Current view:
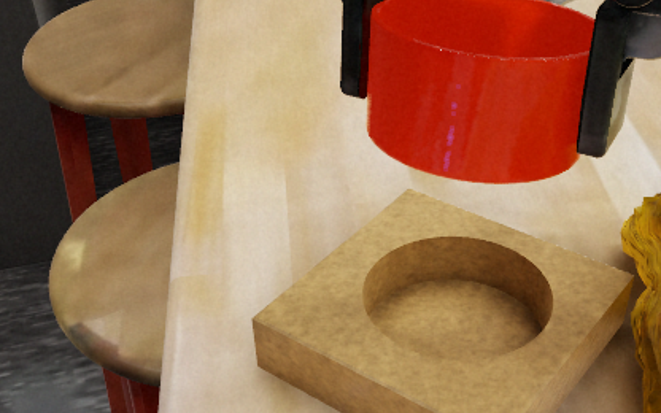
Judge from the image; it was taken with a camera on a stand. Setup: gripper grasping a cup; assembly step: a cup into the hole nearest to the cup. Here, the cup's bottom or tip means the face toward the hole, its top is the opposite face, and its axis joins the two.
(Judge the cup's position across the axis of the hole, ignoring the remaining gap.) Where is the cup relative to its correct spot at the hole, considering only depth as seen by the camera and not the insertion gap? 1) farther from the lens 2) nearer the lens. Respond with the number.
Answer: 2

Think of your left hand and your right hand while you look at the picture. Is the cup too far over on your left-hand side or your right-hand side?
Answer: It's too far over on the right-hand side.

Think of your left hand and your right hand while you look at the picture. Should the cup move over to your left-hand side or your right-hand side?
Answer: It should move over to the left-hand side.

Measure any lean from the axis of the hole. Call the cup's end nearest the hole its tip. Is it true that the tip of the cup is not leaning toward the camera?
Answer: No

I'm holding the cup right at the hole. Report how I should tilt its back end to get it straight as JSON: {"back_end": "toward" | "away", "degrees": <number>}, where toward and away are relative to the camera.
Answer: {"back_end": "toward", "degrees": 9}

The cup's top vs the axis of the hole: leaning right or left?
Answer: right

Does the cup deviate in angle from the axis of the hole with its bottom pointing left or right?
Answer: left

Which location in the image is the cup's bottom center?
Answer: [472, 140]

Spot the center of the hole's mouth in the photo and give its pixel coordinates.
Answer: [456, 293]

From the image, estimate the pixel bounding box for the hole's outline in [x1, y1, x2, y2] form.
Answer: [362, 236, 553, 359]

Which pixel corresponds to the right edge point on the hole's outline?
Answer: [553, 300]

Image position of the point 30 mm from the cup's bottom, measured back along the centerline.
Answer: [489, 32]

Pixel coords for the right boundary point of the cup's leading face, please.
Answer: [580, 152]

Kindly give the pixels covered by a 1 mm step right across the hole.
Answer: 3.1

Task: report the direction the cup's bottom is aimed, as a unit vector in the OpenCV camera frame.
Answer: [-0.07, 0.83, 0.55]

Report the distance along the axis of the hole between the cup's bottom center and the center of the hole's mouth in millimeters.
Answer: 60.1 mm

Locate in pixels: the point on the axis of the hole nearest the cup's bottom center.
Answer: [469, 132]

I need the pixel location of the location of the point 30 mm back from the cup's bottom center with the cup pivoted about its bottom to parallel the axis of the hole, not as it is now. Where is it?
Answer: [480, 38]

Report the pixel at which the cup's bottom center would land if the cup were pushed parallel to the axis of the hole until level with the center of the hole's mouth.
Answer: [459, 301]
